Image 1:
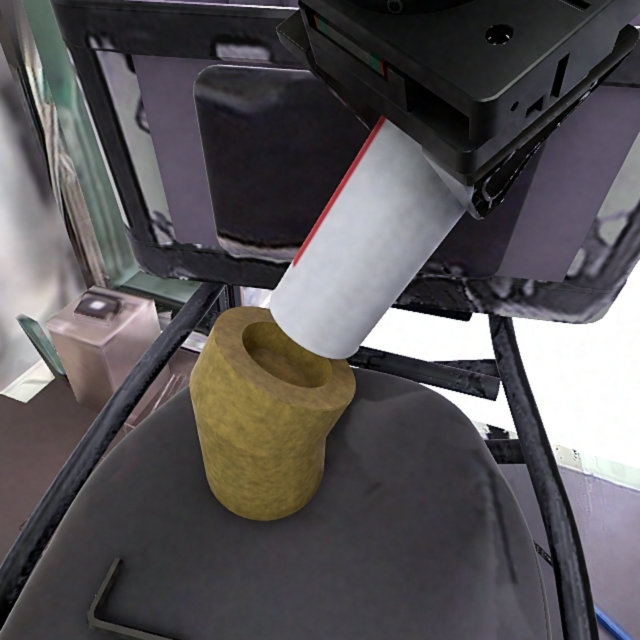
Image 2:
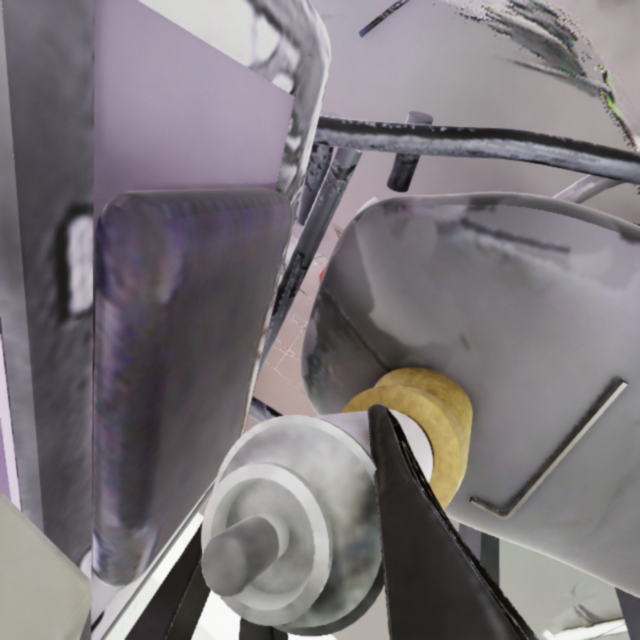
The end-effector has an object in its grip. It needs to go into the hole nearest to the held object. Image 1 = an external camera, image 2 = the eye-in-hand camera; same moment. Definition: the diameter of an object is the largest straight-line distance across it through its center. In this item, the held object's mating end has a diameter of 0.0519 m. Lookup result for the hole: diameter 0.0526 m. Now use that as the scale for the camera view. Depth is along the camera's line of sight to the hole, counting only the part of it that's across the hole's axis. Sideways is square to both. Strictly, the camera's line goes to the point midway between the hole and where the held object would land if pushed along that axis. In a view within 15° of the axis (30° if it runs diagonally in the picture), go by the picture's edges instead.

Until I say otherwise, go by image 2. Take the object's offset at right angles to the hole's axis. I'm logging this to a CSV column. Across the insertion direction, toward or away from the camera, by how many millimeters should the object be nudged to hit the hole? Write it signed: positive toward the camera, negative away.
-4.1
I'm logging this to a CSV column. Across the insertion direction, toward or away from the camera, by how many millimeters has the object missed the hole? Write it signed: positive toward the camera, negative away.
4.1
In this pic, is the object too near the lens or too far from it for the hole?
Too near
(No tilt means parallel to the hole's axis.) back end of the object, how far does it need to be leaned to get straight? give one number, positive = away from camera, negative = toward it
+5°
